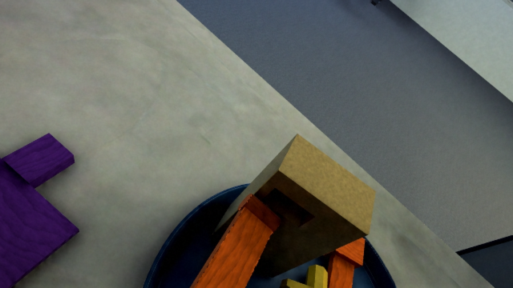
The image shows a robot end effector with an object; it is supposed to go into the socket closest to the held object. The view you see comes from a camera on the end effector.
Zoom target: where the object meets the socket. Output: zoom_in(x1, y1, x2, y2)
zoom_in(200, 138, 350, 288)
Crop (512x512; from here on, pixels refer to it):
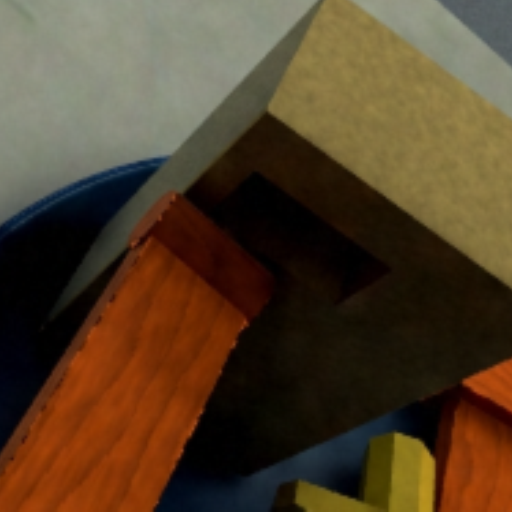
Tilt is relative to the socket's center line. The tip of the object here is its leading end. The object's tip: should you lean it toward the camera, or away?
toward
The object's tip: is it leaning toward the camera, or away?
away
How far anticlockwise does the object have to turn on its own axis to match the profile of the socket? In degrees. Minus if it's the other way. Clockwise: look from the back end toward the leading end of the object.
6.2
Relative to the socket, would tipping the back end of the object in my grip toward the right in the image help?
Yes
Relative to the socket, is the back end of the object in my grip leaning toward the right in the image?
No
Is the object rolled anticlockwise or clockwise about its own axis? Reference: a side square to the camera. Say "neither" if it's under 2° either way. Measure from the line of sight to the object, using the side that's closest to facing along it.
clockwise
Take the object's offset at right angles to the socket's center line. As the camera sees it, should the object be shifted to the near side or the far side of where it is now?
the near side
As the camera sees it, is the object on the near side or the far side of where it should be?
the far side
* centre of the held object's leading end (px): (215, 235)
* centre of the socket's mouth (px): (297, 240)
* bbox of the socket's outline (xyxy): [207, 170, 393, 305]
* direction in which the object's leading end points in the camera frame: [0.42, -0.56, 0.72]
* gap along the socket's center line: 2 mm
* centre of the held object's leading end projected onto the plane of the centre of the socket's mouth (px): (220, 226)
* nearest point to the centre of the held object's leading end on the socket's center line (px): (293, 249)
